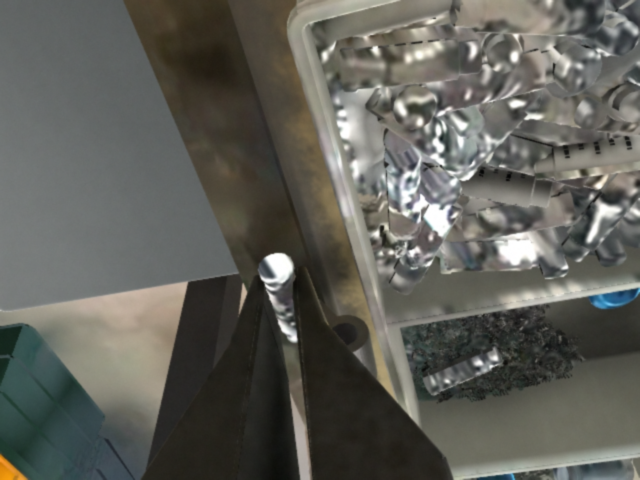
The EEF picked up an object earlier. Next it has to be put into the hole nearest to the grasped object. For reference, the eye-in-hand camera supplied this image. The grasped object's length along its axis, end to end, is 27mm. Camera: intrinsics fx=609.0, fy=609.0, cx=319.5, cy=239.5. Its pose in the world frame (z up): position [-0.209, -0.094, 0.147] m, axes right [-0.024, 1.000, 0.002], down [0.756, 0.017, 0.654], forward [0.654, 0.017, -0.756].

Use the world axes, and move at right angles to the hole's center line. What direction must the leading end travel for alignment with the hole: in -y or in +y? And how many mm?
+y, 10.7 mm
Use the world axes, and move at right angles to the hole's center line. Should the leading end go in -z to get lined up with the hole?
Yes
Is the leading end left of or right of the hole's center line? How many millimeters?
Left, 12.2 mm
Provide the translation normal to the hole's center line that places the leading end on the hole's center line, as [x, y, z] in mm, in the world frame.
[-2.3, 10.7, -7.4]
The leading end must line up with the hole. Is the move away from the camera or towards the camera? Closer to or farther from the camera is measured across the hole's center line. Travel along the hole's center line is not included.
Away
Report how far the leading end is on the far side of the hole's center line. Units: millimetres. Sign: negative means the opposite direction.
-5.0
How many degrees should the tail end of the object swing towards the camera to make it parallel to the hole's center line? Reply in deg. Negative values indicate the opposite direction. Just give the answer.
0
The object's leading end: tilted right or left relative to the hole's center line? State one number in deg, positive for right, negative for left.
+1
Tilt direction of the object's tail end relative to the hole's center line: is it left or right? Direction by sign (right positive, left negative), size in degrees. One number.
-1
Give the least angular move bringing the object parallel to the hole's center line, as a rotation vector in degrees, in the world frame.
[0, -1, 0]
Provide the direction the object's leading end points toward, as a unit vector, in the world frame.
[0.98, 0.21, -0.01]
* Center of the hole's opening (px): (343, 334)
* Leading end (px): (298, 334)
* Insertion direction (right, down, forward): [0.18, 0.74, 0.64]
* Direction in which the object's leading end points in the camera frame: [0.19, 0.74, 0.65]
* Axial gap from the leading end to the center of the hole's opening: 10.7 mm
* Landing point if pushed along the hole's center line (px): (306, 358)
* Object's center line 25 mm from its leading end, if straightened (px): (277, 269)
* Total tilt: 1 deg
